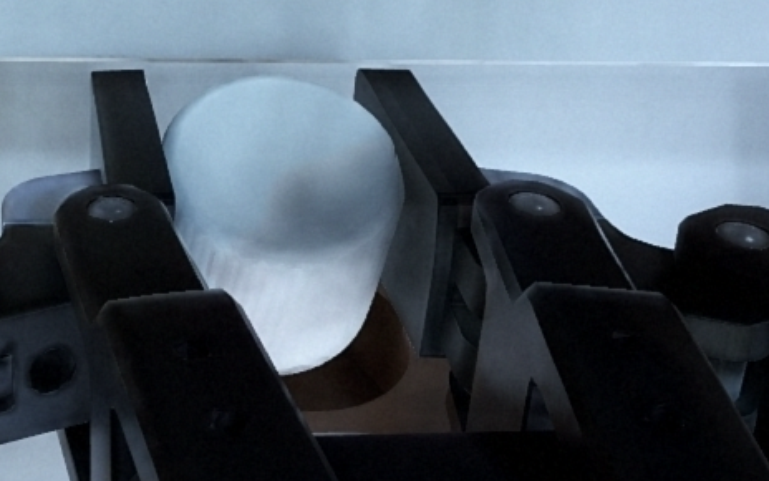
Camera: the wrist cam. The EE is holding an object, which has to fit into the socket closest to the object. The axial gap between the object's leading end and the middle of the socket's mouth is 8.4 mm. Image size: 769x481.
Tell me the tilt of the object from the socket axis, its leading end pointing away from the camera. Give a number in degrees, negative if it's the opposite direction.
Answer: +18
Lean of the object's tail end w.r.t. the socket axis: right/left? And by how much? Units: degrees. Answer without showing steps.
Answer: 3° right
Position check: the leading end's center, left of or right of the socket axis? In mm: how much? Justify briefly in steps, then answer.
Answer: Leading end at [254, 272], socket at [291, 327]
Gap along the axis ≈ 8.4 mm
Pushed straight in, it lands at [249, 323]
Its miss has a component of 42.0 px left
Scale that way ≈ 7.47 px/mm
Offset = 42.0 / 7.47 = 5.6 mm
Final answer: 5.6 mm left
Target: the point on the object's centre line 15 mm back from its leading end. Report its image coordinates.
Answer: [267, 200]
